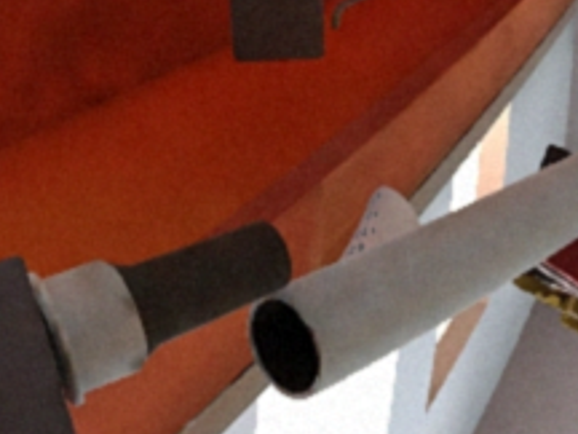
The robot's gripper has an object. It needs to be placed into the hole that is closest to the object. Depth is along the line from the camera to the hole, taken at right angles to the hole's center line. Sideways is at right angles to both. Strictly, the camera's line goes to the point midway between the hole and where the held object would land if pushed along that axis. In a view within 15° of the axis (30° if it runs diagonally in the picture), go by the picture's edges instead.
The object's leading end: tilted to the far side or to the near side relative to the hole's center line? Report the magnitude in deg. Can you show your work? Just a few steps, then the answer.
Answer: If it were straight, the object would be seen about 53° from end-on
It's seen about 67° from end-on
Its tail end leans 67 - 53 = 14° to the far side, so its leading end points to the near side
=> Near side, 14°
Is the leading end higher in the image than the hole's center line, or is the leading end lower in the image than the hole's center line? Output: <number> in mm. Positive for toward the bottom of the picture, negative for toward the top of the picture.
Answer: -10.8
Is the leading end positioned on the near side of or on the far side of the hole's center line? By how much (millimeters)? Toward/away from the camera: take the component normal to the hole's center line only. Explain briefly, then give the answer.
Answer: Leading end at (275, 252), hole at (282, 347)
Gap along the axis ≈ 4.8 mm
Pushed straight in, it lands at (306, 239)
Its miss has a component of 63.2 px to the near side
Scale that way ≈ 4.87 px/mm
Offset = 63.2 / 4.87 = 13.0 mm
=> Near side, 13.0 mm
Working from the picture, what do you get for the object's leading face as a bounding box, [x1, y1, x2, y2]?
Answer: [257, 218, 295, 286]
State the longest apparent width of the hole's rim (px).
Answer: 100 px
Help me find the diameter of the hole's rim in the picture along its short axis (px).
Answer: 57 px
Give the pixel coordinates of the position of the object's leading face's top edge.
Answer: (261, 218)
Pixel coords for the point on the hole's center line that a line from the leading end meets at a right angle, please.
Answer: (254, 360)
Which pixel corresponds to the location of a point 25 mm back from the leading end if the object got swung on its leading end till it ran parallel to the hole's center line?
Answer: (83, 325)
